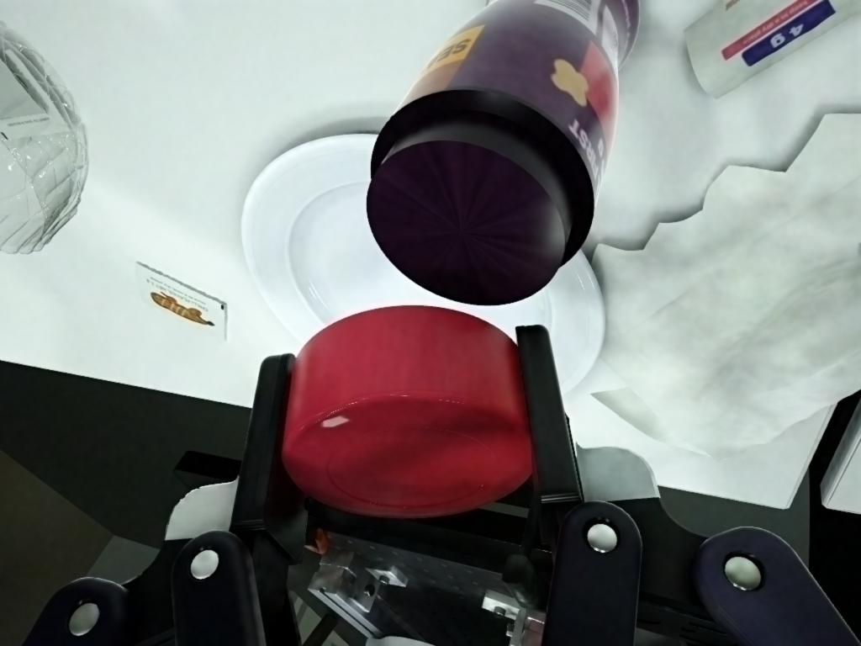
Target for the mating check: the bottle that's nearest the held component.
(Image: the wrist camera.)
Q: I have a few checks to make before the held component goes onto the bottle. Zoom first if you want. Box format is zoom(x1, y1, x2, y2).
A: zoom(180, 110, 680, 610)
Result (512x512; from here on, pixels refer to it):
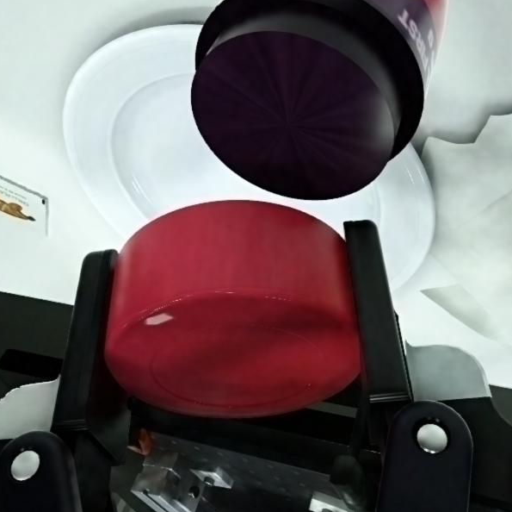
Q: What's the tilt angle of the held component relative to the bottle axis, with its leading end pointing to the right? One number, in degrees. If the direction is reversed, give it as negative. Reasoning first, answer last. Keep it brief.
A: Leading end at (236, 279)
20 mm back along its center line: (237, 366)
If it were straight, that would be at (199, 362)
The difference has a component of 36.3 px to the right
At about 5.32 px/mm, that's 36.3 / 5.32 = 6.8 mm
Its tail end leans asin(6.8 / 20) = 20° that way, so its leading end points to the left
Answer: -20
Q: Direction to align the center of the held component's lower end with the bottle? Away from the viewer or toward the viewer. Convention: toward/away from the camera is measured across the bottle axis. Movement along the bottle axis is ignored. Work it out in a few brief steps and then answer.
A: Leading end at (236, 279), bottle at (287, 125)
Gap along the axis ≈ 22.5 mm
Pushed straight on, it lands at (269, 202)
Its miss has a component of 77.6 px away from the viewer
Scale that way ≈ 3.18 px/mm
Offset = 77.6 / 3.18 = 24.4 mm
Answer: toward
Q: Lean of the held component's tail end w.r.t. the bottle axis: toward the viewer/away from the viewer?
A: toward
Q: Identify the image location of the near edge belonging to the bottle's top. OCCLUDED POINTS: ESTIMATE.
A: (324, 41)
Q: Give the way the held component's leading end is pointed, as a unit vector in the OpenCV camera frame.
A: [-0.03, -0.75, 0.66]
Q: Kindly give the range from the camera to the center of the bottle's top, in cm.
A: 12.3 cm
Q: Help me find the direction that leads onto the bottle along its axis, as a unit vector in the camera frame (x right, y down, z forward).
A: [0.32, -0.72, 0.61]
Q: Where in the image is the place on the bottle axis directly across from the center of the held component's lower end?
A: (250, 205)
